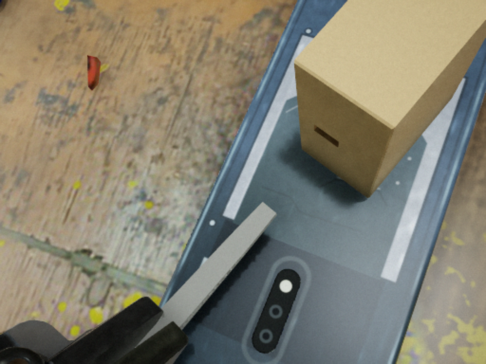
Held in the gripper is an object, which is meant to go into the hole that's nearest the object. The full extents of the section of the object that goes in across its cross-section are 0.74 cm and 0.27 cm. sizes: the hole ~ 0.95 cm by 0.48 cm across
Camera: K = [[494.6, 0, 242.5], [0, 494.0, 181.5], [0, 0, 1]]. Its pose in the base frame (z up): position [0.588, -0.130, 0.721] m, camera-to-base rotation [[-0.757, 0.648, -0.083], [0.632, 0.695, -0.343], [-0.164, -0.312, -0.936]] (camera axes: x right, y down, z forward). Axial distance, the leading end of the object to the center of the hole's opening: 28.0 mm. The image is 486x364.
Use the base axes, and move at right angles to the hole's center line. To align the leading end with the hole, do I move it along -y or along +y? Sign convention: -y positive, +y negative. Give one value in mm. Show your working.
Move right ≈ -1.4 mm, along [-0.14, 0.95, -0.26]
Move farther from the camera ≈ -1.9 mm, along [0.04, -0.26, -0.97]
y: -1.4 × 0.95 + -1.9 × -0.26 = -0.8 mm
Answer: +0.8

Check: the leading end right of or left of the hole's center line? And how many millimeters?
Right, 1.4 mm

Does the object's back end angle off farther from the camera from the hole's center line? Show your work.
If it were straight, the object would be seen about 83° from end-on
It's seen about 85° from end-on
Its back end leans 85 - 83 = 2° farther from the camera, so its leading end points closer to the camera
Answer: Yes

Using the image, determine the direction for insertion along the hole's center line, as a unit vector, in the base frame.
[-0.99, -0.15, 0.00]

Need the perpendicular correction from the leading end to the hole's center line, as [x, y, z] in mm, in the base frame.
[0.1, -0.9, 2.2]

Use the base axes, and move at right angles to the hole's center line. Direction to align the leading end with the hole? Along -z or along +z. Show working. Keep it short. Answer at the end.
Move right ≈ -1.4 mm, along [-0.14, 0.95, -0.26]
Move farther from the camera ≈ -1.9 mm, along [0.04, -0.26, -0.97]
z: -1.4 × -0.26 + -1.9 × -0.97 = 2.2 mm
Answer: +z

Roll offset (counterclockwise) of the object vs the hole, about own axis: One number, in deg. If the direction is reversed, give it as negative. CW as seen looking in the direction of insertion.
+4
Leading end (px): (269, 208)
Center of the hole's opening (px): (326, 136)
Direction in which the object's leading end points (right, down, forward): [0.66, -0.74, 0.09]
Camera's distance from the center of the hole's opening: 15.4 cm
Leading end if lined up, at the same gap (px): (266, 204)
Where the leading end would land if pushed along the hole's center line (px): (328, 140)
